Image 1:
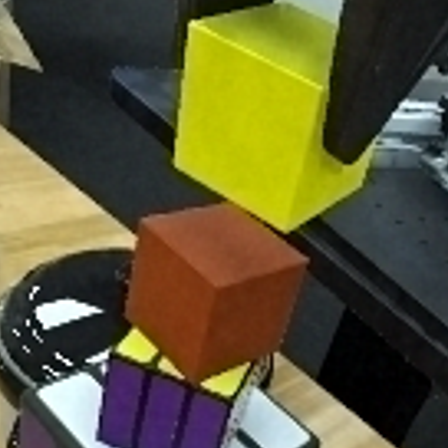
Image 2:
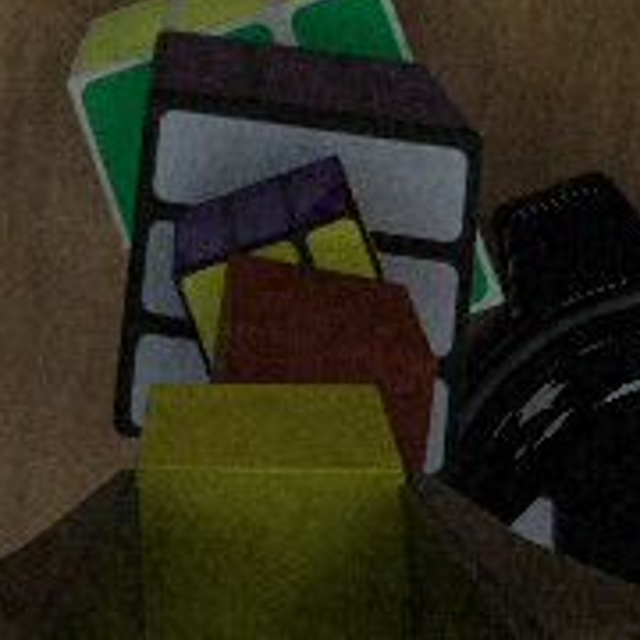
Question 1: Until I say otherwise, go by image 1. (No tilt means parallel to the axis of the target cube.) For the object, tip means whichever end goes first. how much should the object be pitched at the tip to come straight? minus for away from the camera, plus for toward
+6°
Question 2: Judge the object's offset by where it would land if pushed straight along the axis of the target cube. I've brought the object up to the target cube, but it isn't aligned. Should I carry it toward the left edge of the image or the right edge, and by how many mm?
The left edge, 5.2 mm
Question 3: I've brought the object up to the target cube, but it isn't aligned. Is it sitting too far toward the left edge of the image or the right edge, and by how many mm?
The right edge, 5.2 mm
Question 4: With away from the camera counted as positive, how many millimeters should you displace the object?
5.4 mm
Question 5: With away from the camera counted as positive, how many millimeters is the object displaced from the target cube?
-5.4 mm
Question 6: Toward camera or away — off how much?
5.4 mm toward the camera.
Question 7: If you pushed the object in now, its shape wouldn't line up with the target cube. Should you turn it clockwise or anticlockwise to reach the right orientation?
Turn it clockwise.
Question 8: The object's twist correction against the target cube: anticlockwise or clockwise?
The twist correction is clockwise.
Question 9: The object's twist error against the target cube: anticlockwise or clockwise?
The twist error is anticlockwise.
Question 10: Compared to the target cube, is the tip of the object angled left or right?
Right.
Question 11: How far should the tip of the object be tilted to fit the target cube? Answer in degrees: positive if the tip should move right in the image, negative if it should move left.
-3°
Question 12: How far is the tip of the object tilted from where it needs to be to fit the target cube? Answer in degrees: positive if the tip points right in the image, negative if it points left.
+3°
